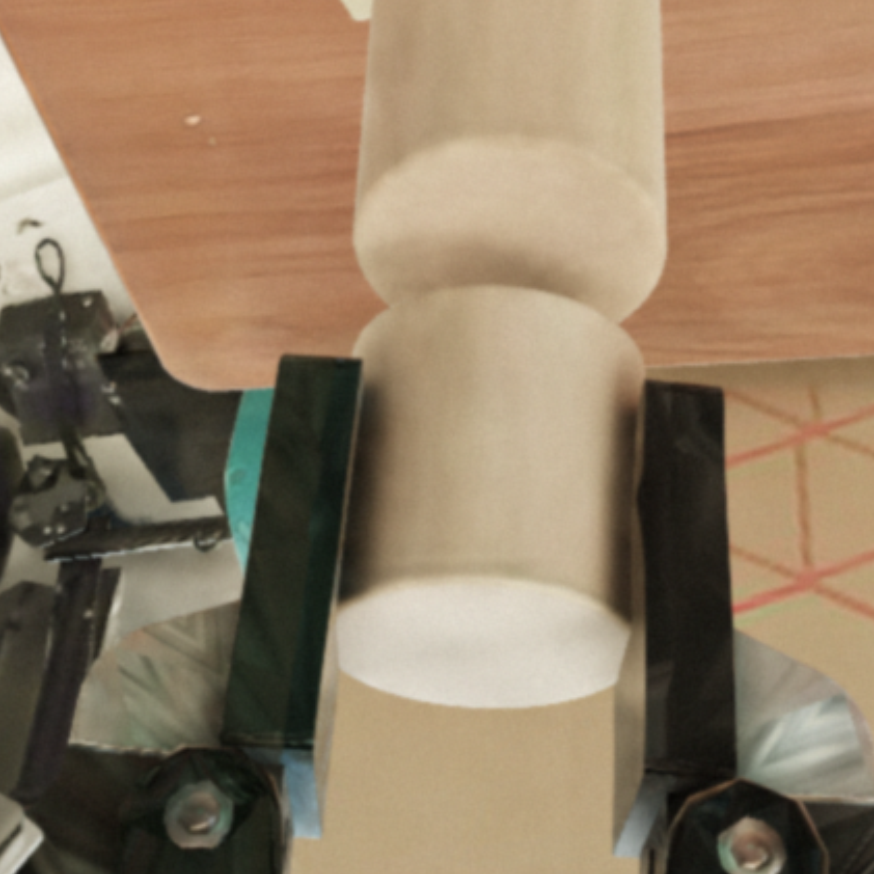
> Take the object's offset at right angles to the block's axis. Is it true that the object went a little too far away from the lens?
Yes

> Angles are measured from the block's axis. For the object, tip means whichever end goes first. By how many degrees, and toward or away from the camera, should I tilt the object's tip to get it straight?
5 degrees, away from the camera.

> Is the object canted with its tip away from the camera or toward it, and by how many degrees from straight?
Tip toward the camera, 5°

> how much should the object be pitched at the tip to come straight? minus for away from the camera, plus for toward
-5°
